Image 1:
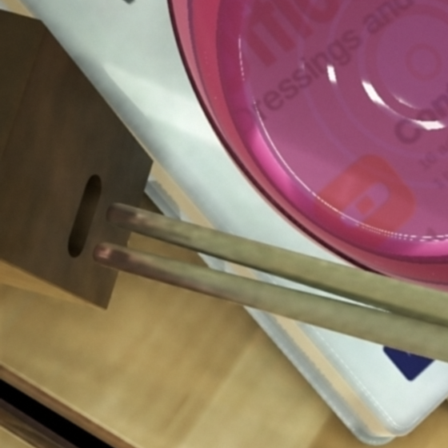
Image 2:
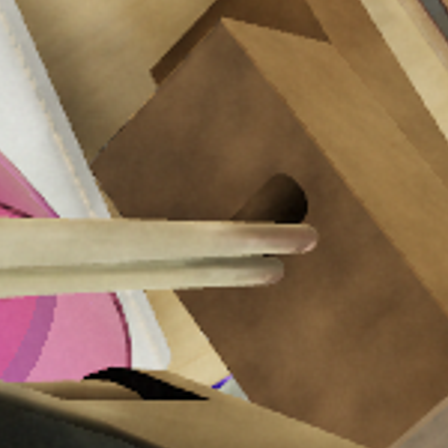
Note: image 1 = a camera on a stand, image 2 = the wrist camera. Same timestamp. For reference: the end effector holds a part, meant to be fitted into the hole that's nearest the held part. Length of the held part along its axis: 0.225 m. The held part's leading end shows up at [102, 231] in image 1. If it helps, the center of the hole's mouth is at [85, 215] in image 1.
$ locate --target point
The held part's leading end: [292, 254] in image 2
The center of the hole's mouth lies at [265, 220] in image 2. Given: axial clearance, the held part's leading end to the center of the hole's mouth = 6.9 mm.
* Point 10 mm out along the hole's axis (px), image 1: [140, 230]
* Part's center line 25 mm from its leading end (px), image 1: [247, 272]
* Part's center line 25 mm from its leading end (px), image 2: [200, 255]
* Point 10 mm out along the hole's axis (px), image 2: [228, 217]
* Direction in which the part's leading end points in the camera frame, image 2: [0.58, -0.02, 0.82]
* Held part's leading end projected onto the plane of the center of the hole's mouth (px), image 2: [316, 255]
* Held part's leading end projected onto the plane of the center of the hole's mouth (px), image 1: [61, 220]

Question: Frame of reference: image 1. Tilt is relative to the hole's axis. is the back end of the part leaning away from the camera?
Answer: no

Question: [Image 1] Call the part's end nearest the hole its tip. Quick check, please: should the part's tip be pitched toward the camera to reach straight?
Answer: Yes

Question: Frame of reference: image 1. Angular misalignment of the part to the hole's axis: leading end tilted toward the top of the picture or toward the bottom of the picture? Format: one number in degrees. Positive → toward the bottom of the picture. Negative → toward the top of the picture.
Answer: 0

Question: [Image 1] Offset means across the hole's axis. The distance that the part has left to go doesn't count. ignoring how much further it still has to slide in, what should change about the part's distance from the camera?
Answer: make it farther

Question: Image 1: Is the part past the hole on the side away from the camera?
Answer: No
